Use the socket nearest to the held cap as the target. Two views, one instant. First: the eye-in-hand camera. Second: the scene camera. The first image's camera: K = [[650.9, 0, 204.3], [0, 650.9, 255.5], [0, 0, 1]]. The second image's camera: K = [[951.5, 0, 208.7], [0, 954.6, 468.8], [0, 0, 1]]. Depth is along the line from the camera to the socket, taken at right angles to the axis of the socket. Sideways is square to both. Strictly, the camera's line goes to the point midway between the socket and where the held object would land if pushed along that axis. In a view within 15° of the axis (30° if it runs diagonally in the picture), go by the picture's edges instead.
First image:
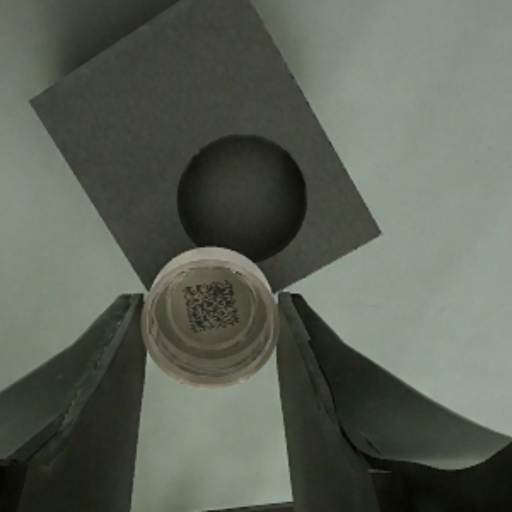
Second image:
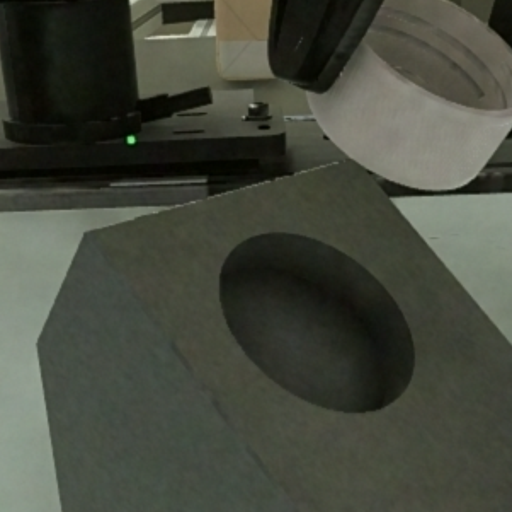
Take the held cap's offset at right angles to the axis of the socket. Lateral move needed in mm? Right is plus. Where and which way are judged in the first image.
6.4 mm
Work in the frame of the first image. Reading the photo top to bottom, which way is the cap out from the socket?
Toward the bottom
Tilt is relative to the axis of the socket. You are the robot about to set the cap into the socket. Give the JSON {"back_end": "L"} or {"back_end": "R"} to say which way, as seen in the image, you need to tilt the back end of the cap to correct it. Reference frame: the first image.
{"back_end": "L"}
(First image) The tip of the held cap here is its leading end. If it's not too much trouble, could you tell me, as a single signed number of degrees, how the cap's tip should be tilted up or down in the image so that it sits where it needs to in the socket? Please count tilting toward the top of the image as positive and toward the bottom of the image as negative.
-4°
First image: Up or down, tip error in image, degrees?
Up 4°
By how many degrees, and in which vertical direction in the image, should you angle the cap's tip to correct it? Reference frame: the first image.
4° down
